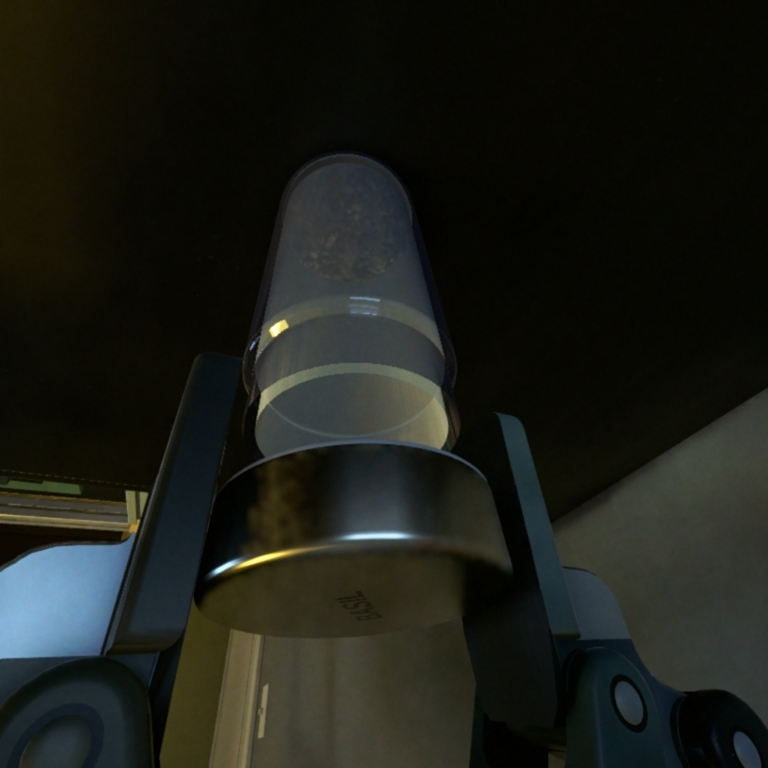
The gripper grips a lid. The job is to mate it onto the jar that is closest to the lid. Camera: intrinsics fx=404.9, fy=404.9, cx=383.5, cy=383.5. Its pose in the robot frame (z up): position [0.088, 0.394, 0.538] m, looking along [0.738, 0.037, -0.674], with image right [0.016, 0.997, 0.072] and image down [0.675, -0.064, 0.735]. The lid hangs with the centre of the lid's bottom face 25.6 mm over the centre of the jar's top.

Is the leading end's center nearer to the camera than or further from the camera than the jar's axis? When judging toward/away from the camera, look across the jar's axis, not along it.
further
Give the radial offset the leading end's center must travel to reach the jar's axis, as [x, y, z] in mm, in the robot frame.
[-2.3, 0.1, 0.0]
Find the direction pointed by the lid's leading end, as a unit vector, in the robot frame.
[-0.01, -0.01, -1.00]
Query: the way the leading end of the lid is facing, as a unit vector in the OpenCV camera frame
[-0.08, -0.74, 0.67]
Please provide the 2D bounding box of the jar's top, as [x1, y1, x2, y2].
[244, 306, 453, 448]
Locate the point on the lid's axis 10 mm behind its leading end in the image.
(358, 578)
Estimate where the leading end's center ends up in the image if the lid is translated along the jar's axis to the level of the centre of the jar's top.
(353, 397)
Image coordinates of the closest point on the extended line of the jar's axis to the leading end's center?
(355, 508)
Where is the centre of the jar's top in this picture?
(352, 390)
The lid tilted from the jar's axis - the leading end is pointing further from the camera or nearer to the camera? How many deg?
nearer, 1°
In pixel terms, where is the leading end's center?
(356, 514)
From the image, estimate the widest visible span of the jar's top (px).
210 px
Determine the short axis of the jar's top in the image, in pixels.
141 px
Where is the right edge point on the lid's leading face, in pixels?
(487, 506)
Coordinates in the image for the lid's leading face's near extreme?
(354, 437)
